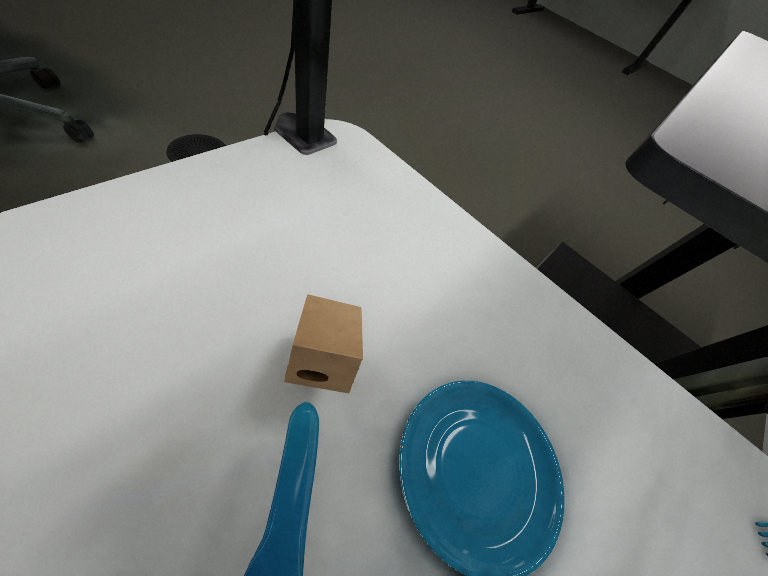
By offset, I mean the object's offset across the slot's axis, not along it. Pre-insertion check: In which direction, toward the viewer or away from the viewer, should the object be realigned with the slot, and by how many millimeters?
Toward the viewer, 3.3 mm

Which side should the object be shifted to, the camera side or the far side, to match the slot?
The camera side, 3.3 mm.

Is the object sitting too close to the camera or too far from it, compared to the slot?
Too far

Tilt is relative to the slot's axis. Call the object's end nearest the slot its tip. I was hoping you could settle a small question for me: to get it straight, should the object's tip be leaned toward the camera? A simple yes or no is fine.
No

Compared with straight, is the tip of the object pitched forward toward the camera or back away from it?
The tip is pitched forward toward the camera.

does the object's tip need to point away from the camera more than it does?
yes
